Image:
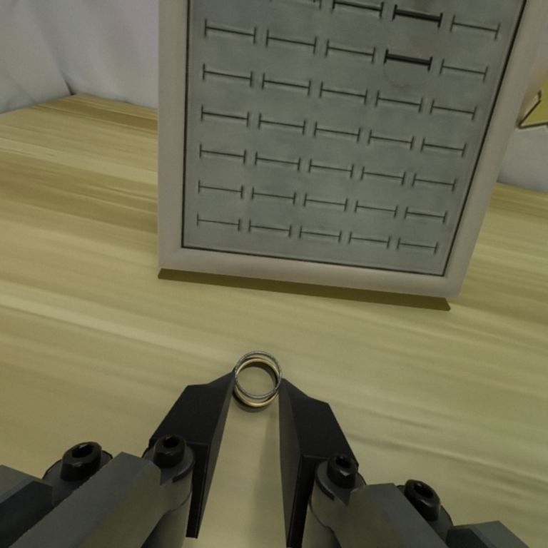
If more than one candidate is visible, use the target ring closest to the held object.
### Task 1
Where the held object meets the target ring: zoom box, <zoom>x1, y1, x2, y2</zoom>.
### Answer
<zoom>200, 310, 300, 410</zoom>
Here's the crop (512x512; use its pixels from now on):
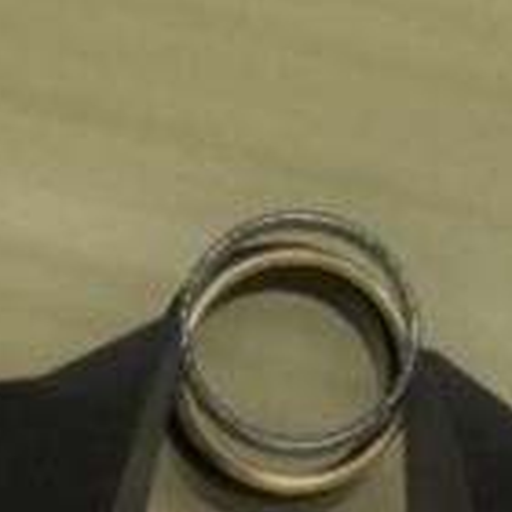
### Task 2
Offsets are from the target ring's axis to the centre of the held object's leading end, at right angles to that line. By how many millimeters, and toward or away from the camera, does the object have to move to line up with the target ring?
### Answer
1.0 mm toward the camera.
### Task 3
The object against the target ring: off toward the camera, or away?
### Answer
away
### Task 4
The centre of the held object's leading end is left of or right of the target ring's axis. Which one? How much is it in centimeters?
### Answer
left, 0.04 cm
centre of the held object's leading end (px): (297, 333)
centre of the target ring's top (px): (297, 358)
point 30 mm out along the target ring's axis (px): (334, 193)
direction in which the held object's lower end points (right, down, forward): [-0.12, 0.68, 0.72]
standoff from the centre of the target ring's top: 0.28 cm
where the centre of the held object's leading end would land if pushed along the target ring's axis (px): (295, 346)
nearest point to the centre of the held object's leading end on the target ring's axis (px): (300, 345)
